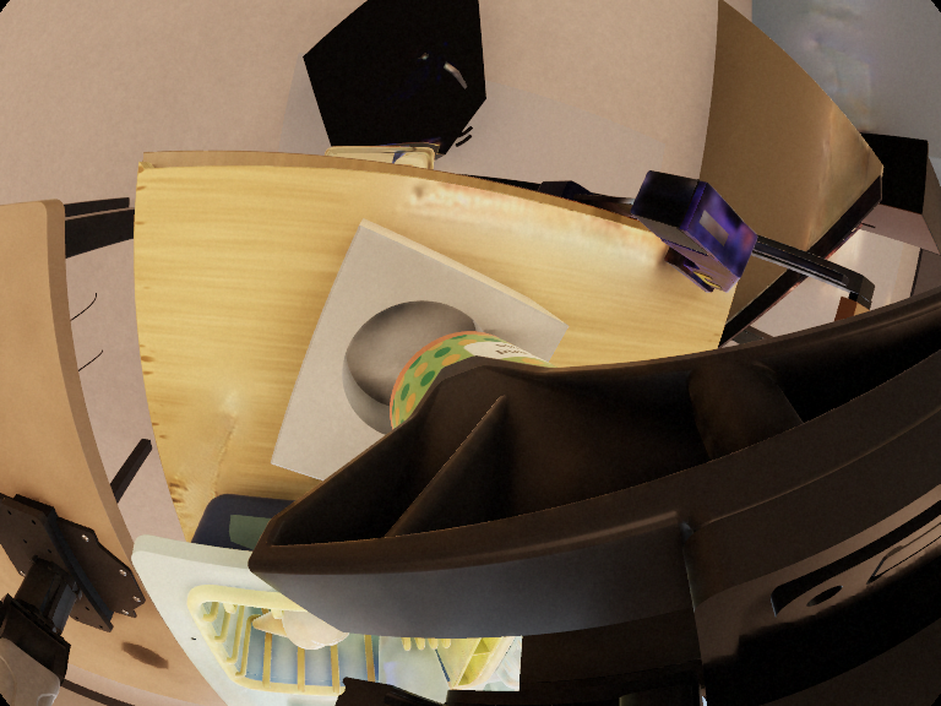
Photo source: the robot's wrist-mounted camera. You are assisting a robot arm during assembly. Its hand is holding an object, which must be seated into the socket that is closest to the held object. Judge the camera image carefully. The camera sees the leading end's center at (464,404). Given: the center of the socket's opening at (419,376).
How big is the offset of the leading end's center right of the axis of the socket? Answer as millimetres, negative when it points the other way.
13
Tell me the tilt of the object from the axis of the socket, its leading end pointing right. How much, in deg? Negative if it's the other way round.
-9
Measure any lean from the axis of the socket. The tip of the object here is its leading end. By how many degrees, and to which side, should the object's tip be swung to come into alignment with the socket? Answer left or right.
9 degrees, right
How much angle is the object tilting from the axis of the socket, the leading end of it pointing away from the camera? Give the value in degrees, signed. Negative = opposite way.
4
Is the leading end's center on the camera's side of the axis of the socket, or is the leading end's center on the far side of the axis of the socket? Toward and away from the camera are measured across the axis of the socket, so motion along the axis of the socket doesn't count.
far side
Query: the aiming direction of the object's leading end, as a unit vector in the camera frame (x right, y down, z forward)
[-0.35, -0.26, 0.90]
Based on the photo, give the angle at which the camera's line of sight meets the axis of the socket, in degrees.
26°
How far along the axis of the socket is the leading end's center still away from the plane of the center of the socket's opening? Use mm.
12 mm
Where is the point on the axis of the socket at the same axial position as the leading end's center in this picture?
(423,389)
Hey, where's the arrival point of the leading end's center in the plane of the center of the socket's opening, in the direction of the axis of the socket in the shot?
(458,391)
